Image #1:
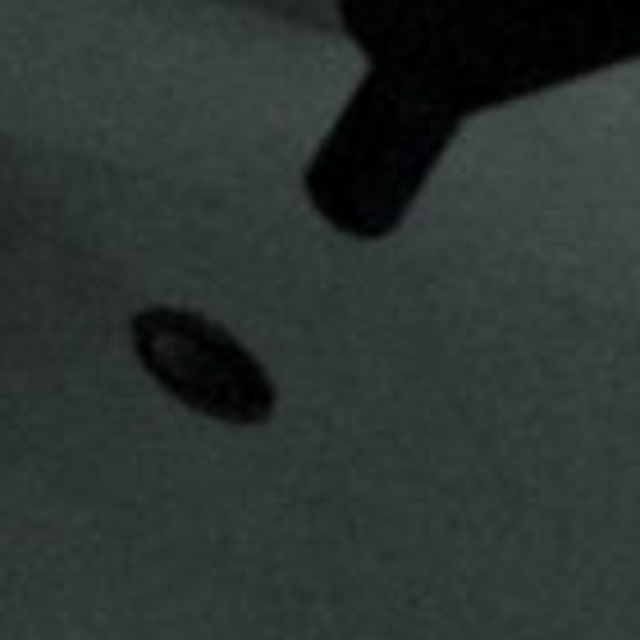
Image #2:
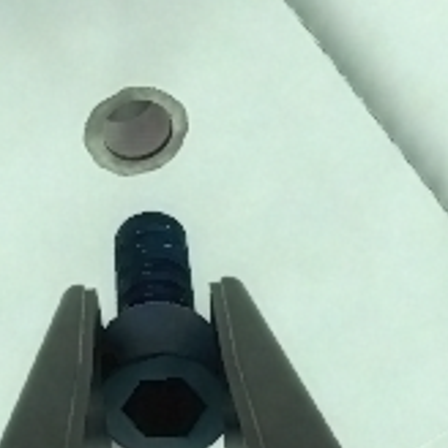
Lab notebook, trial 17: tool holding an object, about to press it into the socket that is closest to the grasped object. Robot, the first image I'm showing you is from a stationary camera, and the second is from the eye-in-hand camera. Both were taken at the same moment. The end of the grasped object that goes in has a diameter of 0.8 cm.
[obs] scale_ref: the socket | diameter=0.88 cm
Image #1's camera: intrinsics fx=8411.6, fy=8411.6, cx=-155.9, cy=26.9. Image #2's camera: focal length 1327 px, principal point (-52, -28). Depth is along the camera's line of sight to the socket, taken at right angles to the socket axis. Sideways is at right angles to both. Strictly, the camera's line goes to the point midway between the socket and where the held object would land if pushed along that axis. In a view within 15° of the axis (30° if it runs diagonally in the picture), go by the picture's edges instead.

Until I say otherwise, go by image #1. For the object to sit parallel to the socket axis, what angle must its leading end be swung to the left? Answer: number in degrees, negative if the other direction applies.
2
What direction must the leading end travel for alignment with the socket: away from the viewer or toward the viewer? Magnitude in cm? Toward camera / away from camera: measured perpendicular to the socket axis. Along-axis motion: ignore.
Away, 0.28 cm
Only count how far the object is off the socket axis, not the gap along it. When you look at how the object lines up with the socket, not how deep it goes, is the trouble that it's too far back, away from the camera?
No
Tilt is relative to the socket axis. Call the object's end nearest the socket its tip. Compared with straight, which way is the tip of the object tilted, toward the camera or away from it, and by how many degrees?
Away from the camera, 10°
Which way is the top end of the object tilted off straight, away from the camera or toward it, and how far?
Toward the camera, 10 degrees
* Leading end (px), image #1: (349, 202)
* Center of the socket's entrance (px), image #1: (202, 363)
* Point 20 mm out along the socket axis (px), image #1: (334, 173)
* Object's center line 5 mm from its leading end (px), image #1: (377, 157)
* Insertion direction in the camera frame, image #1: [-0.48, 0.74, 0.47]
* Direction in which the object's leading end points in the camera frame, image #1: [-0.39, 0.69, 0.61]
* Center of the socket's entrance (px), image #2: (137, 130)
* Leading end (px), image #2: (150, 239)
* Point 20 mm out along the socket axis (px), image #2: (175, 221)
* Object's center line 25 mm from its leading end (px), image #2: (161, 385)
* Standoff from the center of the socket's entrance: 2.01 cm
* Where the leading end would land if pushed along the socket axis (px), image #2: (115, 147)
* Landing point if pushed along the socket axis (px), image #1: (215, 393)
